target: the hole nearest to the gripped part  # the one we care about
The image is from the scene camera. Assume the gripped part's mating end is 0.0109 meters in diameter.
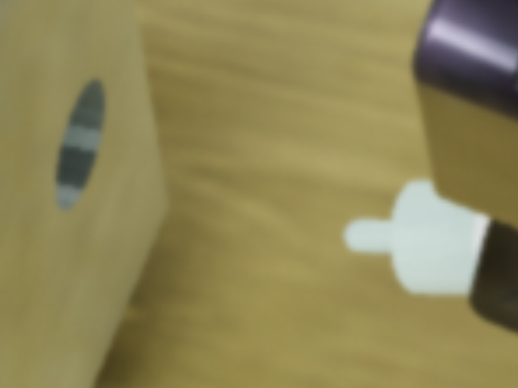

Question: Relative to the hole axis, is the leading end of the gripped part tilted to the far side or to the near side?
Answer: Far side
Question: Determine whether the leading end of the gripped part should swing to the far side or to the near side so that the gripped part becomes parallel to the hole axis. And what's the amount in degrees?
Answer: Near side, 17°
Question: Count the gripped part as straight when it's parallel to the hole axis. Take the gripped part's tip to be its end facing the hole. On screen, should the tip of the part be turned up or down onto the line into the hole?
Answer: up
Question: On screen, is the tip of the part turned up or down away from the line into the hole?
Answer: down
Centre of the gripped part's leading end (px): (346, 235)
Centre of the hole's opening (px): (80, 144)
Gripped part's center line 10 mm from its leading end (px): (437, 237)
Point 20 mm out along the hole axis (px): (271, 194)
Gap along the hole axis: 28.1 mm
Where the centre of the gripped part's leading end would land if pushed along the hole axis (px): (77, 165)
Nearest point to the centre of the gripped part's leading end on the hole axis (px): (349, 215)
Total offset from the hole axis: 2.2 mm
